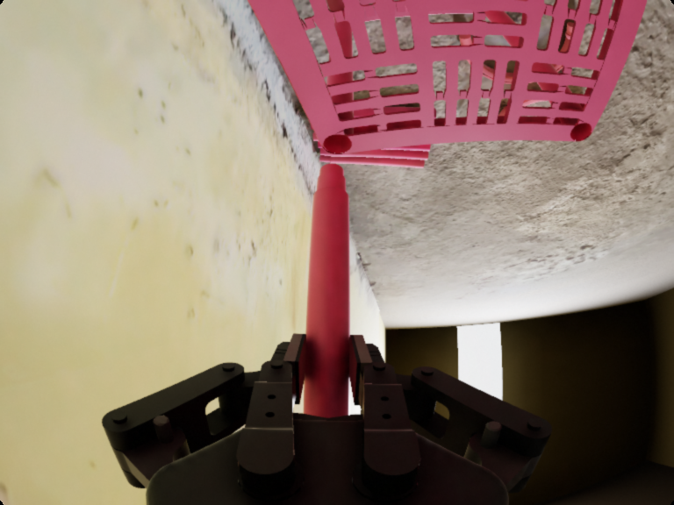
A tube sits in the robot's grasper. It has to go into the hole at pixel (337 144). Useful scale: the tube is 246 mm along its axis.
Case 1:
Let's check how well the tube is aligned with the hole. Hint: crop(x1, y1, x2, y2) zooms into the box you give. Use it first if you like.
crop(260, 100, 440, 280)
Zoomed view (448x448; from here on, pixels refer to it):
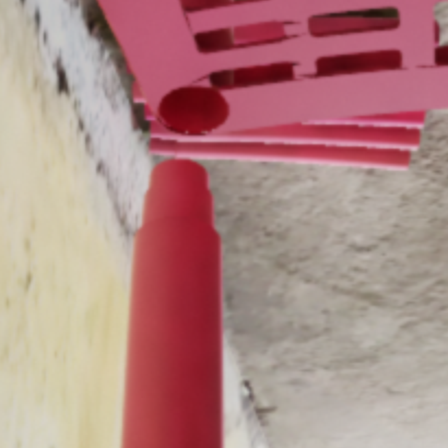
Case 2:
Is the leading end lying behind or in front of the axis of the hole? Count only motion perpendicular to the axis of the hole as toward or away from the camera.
Behind
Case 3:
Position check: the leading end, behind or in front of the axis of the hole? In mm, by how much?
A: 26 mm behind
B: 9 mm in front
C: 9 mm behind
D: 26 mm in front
C
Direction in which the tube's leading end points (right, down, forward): [0.01, -0.90, 0.44]
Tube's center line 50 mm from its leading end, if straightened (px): (172, 330)
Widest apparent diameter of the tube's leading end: 60 px
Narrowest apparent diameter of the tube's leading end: 40 px
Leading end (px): (179, 179)
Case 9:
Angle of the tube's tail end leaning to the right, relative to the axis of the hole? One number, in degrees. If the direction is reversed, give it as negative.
0.8
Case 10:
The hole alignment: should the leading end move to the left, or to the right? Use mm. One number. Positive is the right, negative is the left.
4
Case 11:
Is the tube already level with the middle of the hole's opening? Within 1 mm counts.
No
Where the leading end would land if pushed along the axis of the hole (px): (181, 129)
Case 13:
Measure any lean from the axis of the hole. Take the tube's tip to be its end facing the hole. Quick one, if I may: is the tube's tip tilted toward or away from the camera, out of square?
Away
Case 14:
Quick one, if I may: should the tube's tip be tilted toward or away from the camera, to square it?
Toward
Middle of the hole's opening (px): (193, 109)
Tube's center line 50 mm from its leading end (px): (175, 322)
